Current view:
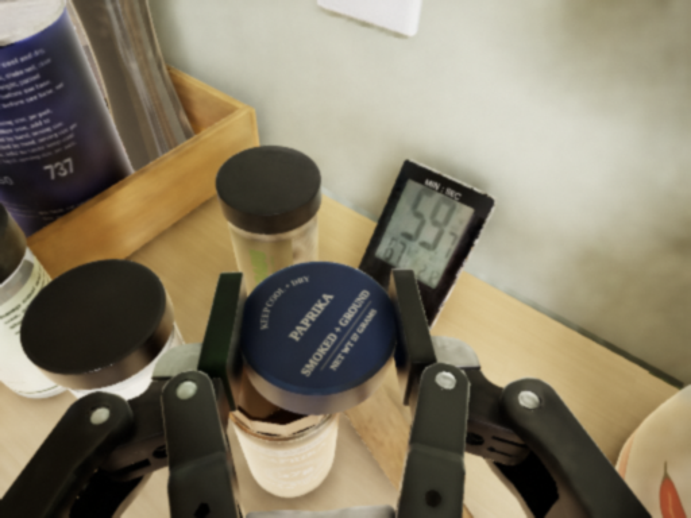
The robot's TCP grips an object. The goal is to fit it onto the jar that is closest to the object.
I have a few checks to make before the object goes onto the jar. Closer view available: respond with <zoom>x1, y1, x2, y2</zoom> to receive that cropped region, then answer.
<zoom>160, 138, 540, 518</zoom>
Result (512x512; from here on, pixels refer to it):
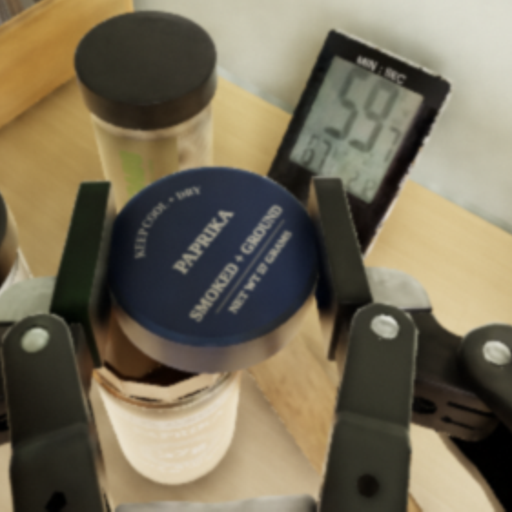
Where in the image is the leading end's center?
(213, 275)
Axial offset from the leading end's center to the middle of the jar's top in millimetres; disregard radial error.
13 mm
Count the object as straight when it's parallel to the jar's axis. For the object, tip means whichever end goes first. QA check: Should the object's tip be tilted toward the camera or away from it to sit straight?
The tip should be tilted 3° away from the camera.
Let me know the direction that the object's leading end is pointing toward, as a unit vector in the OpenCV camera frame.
[-0.03, 0.67, 0.74]
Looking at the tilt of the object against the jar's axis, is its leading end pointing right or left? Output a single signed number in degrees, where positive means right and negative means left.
0
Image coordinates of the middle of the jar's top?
(163, 302)
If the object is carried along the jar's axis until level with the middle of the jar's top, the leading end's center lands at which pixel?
(213, 300)
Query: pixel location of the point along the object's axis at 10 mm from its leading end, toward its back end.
(212, 252)
